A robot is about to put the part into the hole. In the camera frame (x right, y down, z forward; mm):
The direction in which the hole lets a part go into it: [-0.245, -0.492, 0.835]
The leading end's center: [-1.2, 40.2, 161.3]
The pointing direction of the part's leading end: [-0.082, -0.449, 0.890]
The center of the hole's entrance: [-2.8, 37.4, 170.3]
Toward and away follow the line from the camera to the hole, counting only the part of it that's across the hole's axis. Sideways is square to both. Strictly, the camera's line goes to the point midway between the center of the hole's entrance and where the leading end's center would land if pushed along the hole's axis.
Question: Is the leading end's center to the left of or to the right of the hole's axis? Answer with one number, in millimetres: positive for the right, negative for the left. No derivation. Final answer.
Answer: -0.2
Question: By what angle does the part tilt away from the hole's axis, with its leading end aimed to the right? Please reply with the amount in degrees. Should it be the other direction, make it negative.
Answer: 8
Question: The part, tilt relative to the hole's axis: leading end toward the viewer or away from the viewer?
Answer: Away
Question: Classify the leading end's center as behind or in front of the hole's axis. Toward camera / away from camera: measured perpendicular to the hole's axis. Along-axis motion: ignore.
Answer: In front
